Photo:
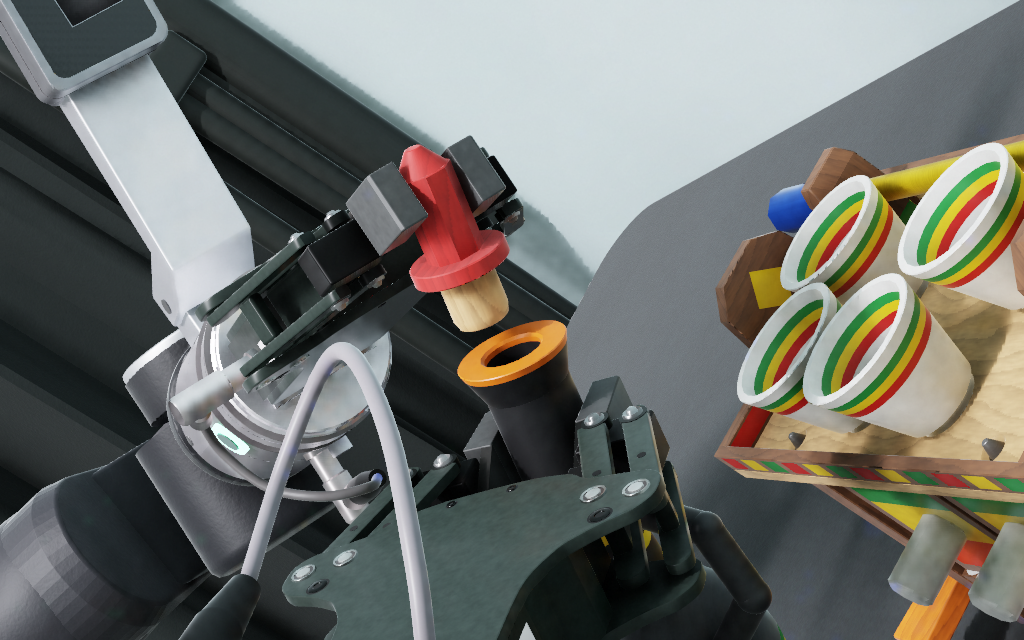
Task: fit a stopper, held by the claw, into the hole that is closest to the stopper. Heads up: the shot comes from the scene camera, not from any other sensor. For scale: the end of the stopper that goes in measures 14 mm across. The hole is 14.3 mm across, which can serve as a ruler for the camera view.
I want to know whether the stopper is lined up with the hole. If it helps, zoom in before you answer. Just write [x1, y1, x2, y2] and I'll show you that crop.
[260, 70, 630, 440]
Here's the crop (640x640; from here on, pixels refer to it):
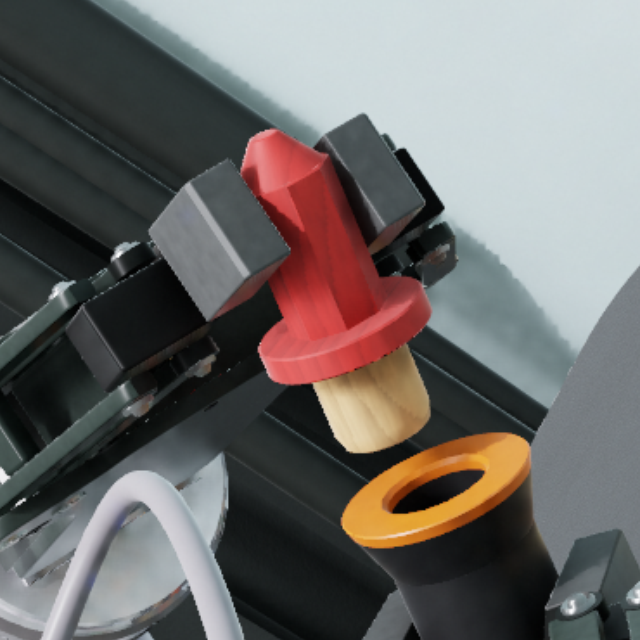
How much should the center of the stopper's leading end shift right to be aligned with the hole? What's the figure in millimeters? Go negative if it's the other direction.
3.0
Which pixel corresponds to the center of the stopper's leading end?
[388, 431]
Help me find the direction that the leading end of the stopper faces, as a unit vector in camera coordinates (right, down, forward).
[0.36, 0.87, 0.35]
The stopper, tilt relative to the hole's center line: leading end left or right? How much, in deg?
left, 1.1°
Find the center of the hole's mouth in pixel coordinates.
[434, 483]
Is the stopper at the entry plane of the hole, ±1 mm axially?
no
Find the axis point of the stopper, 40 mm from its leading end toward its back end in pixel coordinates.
[278, 171]
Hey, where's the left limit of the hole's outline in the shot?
[384, 506]
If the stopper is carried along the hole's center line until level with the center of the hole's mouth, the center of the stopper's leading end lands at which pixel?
[407, 475]
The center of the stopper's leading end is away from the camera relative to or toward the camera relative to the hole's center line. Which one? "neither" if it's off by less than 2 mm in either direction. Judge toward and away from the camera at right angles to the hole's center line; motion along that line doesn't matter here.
away
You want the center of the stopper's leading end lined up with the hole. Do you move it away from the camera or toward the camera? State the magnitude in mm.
toward, 7.1 mm
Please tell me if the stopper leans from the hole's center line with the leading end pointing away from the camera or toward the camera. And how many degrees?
away, 0.5°
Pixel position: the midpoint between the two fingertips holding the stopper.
[308, 187]
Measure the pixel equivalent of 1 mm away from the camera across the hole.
2.6
